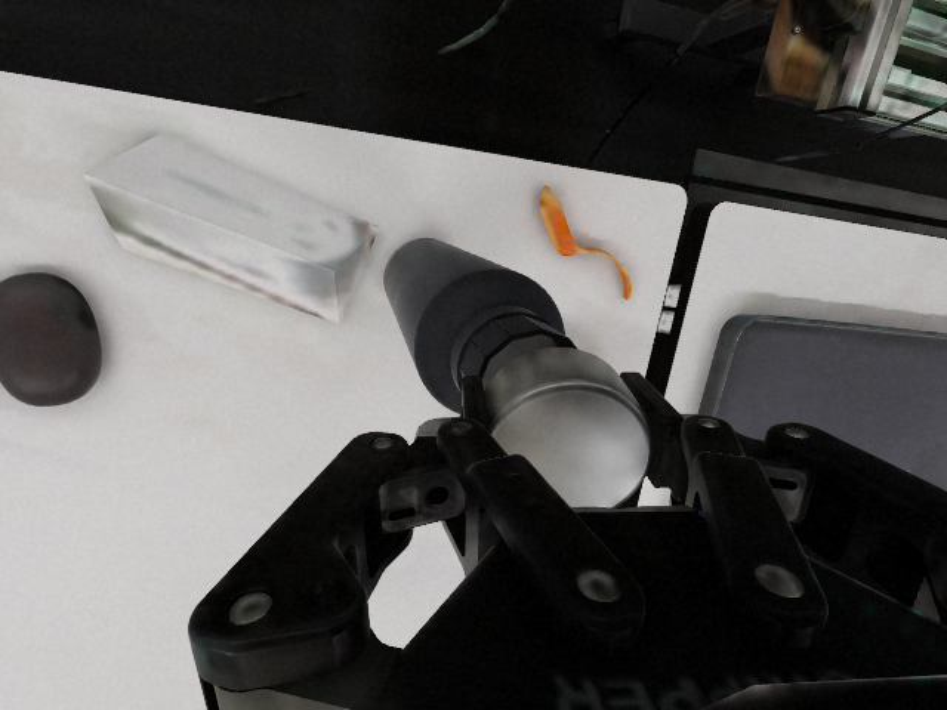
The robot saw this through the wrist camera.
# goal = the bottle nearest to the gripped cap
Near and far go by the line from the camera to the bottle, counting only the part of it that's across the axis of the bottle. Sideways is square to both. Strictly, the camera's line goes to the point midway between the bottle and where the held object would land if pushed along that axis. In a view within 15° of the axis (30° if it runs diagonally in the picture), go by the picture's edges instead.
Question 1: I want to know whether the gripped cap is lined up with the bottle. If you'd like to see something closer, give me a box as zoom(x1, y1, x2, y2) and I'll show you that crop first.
zoom(460, 280, 700, 520)
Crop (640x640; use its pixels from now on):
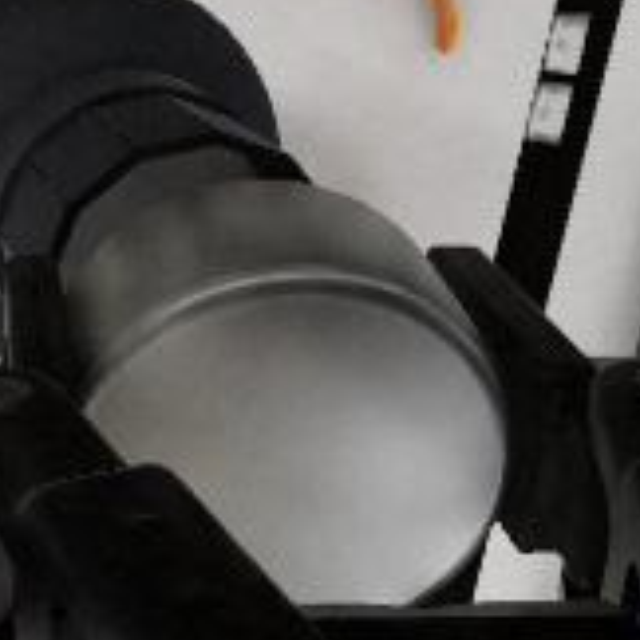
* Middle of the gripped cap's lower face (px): (249, 364)
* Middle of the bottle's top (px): (194, 289)
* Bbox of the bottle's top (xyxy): [37, 133, 343, 434]
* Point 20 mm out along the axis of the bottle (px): (254, 348)
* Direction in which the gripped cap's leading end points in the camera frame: [-0.01, -0.39, 0.92]
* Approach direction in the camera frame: [-0.24, -0.29, 0.93]
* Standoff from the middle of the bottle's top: 16.8 mm
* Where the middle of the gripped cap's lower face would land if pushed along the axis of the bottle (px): (200, 314)
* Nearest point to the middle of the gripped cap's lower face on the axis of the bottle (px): (243, 337)

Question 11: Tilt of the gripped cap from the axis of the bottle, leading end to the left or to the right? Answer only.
Right

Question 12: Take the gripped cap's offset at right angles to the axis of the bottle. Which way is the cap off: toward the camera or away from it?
Away from the camera, 3.4 mm.

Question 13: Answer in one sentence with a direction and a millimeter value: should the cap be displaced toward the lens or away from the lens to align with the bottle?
It should be displaced 3.4 mm toward the lens.
